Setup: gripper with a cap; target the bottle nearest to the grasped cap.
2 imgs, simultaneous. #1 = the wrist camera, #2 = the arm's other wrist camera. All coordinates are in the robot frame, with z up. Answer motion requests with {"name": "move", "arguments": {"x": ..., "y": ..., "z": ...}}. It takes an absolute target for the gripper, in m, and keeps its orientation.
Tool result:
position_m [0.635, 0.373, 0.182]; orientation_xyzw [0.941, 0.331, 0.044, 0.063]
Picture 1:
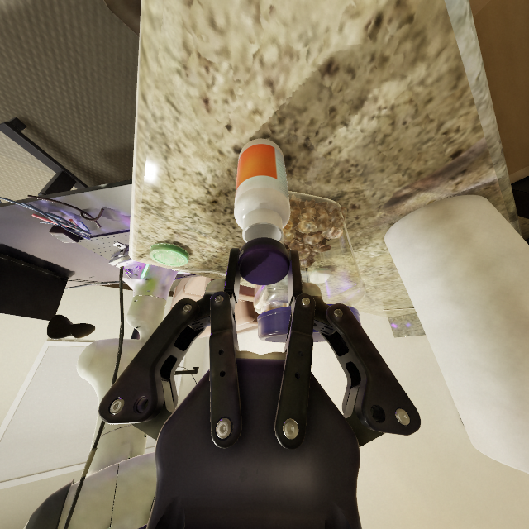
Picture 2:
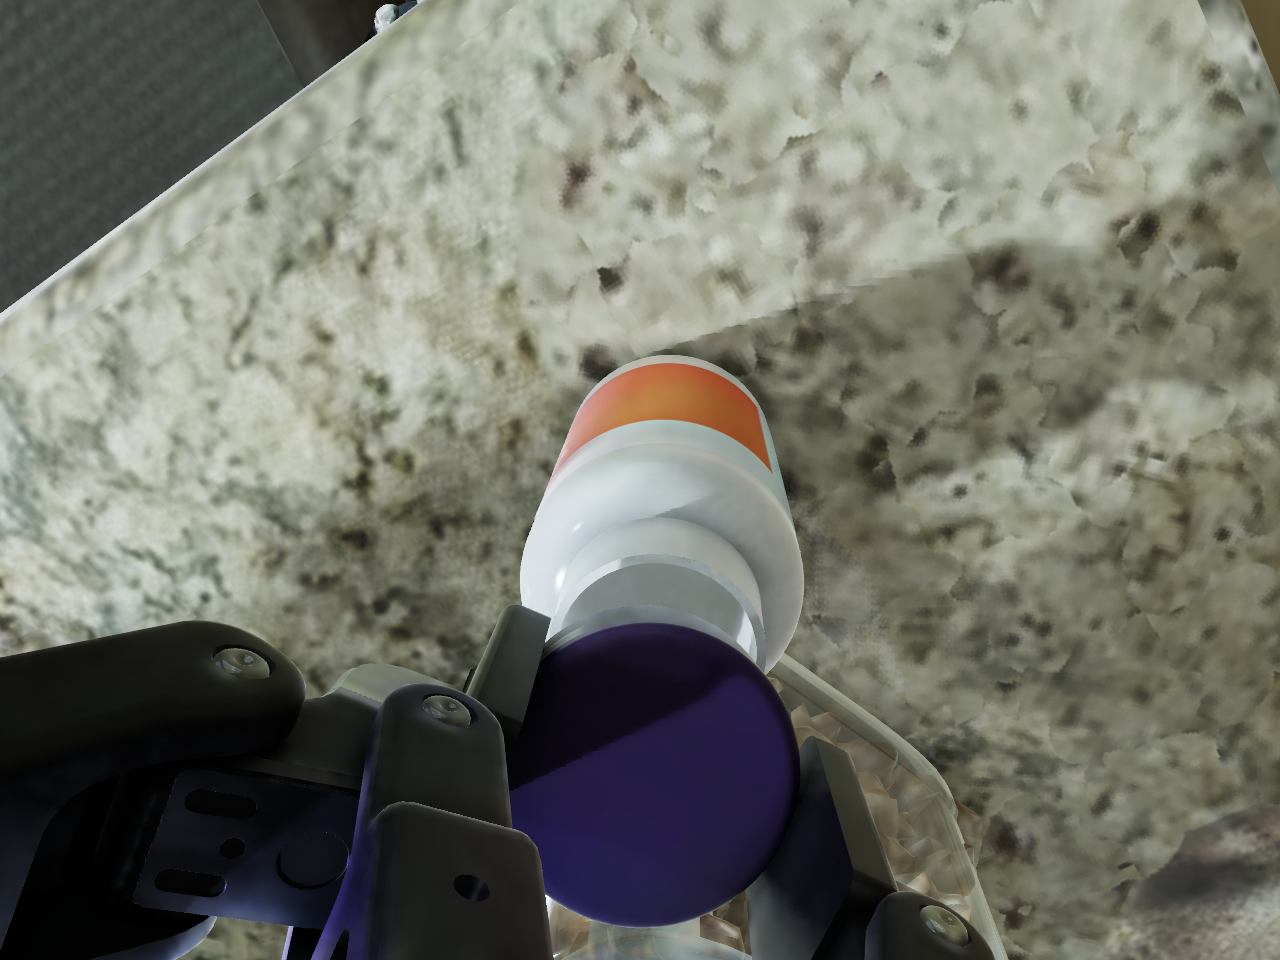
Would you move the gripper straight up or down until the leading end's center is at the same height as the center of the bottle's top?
{"name": "move", "arguments": {"x": 0.635, "y": 0.373, "z": 0.165}}
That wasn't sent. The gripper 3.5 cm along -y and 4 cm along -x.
{"name": "move", "arguments": {"x": 0.595, "y": 0.338, "z": 0.182}}
